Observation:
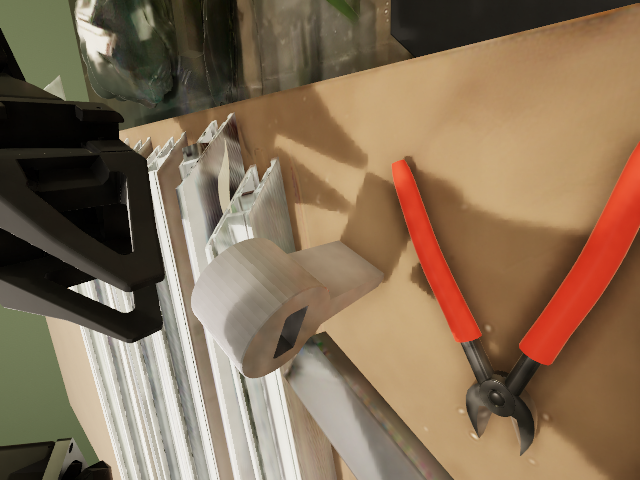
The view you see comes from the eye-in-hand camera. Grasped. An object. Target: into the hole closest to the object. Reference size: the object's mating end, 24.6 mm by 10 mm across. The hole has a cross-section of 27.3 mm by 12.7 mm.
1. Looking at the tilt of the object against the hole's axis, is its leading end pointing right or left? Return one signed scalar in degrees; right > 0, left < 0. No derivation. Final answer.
5
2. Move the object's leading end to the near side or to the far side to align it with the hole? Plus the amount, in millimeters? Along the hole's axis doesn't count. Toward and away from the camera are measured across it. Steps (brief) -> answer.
Leading end at [303, 353], hole at [290, 333]
Gap along the axis ≈ 10.0 mm
Pushed straight in, it lands at [287, 337]
Its miss has a component of 0.9 px to the far side
Scale that way ≈ 0.9 px/mm
Offset = 0.9 / 0.9 = 1.0 mm
Final answer: Near side, 1.0 mm
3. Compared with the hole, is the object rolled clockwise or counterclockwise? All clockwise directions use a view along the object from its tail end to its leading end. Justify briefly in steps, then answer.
Across its leading end, its midline runs from [289, 373] to [317, 332]
Matched to the hole, that would run from [294, 370] to [312, 334]
So it's rolled about 14° clockwise
Final answer: Clockwise
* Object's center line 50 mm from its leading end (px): [392, 468]
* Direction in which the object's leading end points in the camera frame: [-0.63, -0.59, 0.50]
